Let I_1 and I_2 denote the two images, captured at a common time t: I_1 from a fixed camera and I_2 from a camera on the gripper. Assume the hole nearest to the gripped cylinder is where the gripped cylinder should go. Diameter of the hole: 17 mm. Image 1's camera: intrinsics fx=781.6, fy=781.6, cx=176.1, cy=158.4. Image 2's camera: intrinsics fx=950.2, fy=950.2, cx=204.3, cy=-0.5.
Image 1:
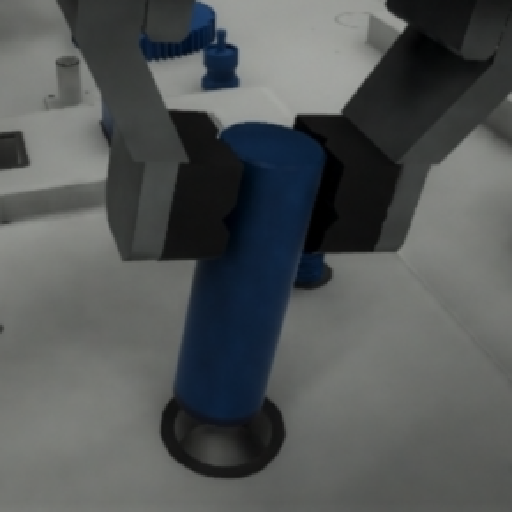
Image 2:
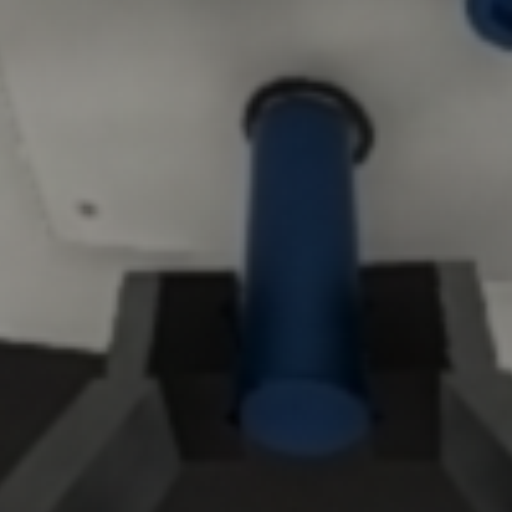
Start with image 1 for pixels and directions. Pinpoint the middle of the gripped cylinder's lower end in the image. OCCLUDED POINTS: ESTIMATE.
[217, 395]

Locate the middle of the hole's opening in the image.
[223, 426]

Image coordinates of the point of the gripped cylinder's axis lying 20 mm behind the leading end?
[237, 303]

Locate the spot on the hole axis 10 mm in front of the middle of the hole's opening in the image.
[223, 384]

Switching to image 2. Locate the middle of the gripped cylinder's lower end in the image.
[301, 133]

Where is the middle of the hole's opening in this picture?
[307, 130]

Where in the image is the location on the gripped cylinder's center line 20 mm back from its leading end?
[301, 225]

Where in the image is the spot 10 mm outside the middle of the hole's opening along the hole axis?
[298, 172]

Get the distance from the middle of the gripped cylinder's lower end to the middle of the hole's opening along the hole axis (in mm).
4

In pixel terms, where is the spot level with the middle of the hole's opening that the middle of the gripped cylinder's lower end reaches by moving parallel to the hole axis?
[305, 116]

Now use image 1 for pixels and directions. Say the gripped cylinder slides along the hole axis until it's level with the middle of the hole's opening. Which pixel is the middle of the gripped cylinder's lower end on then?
[216, 413]

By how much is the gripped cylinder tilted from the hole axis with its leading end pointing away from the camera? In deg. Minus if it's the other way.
-3

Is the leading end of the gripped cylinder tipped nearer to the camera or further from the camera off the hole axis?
nearer

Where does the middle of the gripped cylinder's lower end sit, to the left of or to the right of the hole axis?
left

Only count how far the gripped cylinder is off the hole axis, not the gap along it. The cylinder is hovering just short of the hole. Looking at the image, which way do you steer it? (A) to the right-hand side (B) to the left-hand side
A

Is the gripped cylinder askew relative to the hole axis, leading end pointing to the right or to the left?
left

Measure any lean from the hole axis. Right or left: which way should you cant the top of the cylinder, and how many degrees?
Left, 9 degrees

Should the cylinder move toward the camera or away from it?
toward

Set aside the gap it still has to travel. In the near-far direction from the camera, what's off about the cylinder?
It's too far from the camera.

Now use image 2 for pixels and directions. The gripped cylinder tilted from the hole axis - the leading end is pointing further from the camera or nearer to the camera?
further

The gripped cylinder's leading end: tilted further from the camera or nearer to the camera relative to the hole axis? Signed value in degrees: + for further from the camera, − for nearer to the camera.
2
